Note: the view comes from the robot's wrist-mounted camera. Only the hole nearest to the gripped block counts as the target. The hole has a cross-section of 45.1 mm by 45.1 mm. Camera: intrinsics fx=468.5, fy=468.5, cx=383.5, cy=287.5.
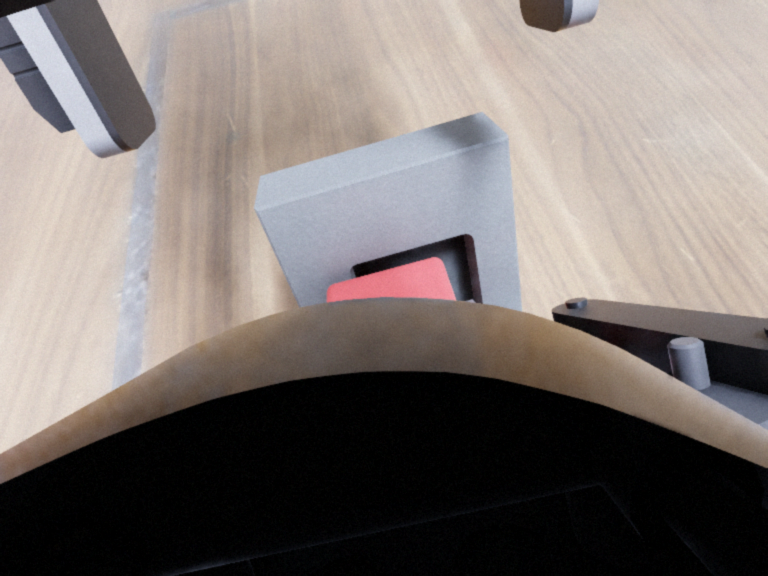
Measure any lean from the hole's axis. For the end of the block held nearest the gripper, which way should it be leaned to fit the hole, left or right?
right
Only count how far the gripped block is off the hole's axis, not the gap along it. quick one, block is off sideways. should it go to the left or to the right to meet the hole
to the right
